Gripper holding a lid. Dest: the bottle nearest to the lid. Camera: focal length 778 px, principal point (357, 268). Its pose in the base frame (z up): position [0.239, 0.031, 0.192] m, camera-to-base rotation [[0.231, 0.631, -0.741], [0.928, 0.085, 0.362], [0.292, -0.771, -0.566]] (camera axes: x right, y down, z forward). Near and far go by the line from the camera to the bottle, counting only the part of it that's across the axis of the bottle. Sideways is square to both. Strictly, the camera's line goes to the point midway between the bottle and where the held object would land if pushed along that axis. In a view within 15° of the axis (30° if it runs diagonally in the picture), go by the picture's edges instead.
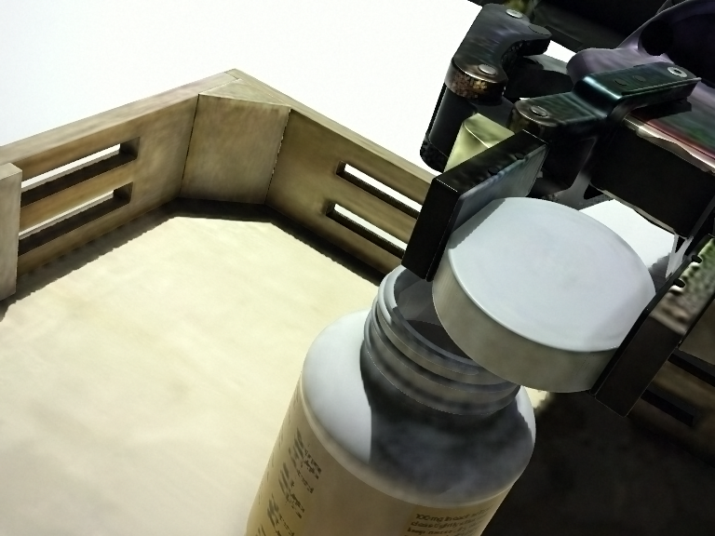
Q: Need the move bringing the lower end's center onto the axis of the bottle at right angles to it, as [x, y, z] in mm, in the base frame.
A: [-11.6, -6.1, 0.0]

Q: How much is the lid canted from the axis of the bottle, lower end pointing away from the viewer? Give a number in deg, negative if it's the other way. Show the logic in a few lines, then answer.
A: Lower end at (532, 308)
10 mm back along its center line: (549, 272)
If it were straight, that would be at (554, 268)
The difference has a component of 5.0 px toward the viewer
At about 2.6 px/mm, that's 5.0 / 2.6 = 1.9 mm
Its top leans asin(1.9 / 10) = 11° that way, so its lower end points away from the viewer
=> +11

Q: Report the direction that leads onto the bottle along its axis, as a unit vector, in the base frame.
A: [0.00, 0.00, -1.00]

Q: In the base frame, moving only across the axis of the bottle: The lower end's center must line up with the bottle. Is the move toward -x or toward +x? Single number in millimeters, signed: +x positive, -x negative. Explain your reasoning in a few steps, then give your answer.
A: Move to the right ≈ -12.0 mm, along [0.62, 0.78, 0.00]
Move away from the viewer ≈ 5.2 mm, along [-0.78, 0.62, 0.00]
x: -12.0 × 0.62 + 5.2 × -0.78 = -11.5 mm
=> -11.5

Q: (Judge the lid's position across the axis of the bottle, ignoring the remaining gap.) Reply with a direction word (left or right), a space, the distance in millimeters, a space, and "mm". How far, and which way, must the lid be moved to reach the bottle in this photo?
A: left 12.0 mm

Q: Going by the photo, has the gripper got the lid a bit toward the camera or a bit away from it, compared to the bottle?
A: A bit toward the camera, 5.2 mm.

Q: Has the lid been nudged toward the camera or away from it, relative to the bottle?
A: Toward it

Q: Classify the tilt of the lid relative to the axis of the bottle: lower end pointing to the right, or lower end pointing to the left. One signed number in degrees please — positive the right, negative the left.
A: +3

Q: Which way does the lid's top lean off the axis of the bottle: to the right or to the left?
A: Left

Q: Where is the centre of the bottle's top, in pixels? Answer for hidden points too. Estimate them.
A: (463, 309)

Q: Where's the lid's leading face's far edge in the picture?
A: (559, 250)

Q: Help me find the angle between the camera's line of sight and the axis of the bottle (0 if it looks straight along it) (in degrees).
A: 56°

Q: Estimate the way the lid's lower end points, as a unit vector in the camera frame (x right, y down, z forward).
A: [-0.17, 0.69, 0.70]

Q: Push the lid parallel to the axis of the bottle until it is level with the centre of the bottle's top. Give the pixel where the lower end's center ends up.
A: (508, 350)
